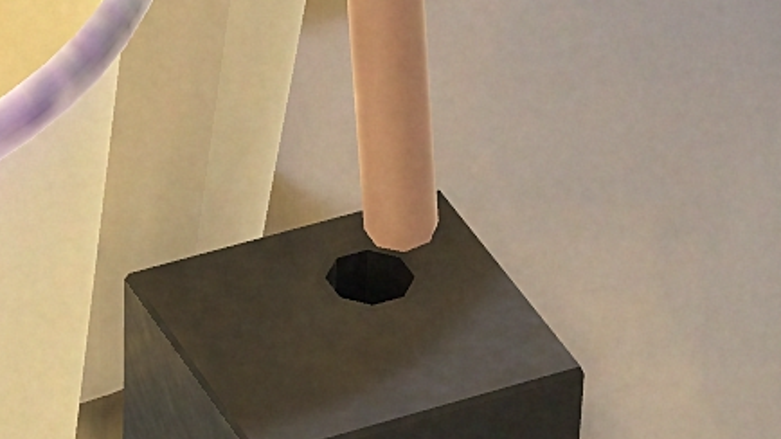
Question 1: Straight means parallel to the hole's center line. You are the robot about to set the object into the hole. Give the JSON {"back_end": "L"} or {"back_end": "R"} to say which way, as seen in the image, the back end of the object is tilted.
{"back_end": "L"}

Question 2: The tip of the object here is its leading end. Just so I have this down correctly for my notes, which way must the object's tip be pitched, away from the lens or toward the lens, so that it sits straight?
Toward

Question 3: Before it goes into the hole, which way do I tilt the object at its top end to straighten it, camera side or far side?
Far side

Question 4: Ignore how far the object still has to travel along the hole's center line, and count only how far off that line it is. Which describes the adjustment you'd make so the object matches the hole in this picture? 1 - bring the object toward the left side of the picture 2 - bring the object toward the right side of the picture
1

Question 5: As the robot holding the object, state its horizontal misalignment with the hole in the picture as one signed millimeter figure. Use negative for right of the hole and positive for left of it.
-2.3 mm

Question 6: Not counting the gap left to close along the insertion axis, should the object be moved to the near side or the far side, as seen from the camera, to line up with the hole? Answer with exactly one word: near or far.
far
